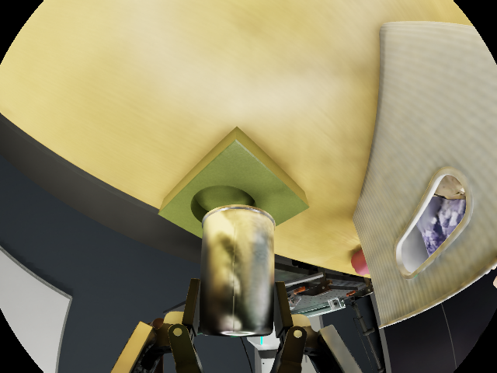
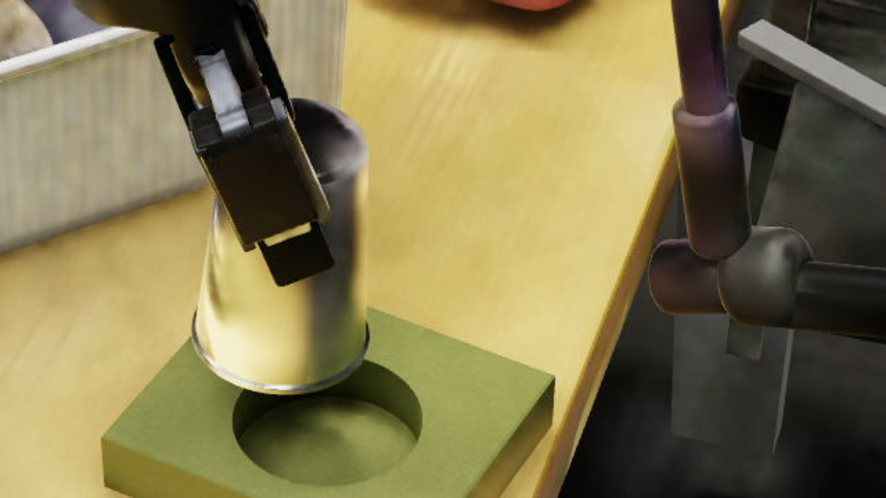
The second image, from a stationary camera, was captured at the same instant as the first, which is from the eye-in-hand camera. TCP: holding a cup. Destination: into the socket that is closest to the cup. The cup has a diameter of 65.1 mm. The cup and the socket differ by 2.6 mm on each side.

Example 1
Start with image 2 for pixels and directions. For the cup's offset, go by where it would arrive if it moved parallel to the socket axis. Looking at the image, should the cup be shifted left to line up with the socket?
No

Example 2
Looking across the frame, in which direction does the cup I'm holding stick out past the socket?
To the left.

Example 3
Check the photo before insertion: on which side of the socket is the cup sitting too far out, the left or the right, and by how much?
The left, 17.0 mm

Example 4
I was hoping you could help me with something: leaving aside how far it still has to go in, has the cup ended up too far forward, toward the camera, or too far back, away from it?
back

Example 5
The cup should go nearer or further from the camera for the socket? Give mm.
Nearer, 12.4 mm.

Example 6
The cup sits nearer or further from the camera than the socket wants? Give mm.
Further, 12.4 mm.

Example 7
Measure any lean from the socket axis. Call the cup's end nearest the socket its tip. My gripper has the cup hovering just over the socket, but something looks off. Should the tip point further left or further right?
Further right.

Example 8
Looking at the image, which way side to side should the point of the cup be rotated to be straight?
Right
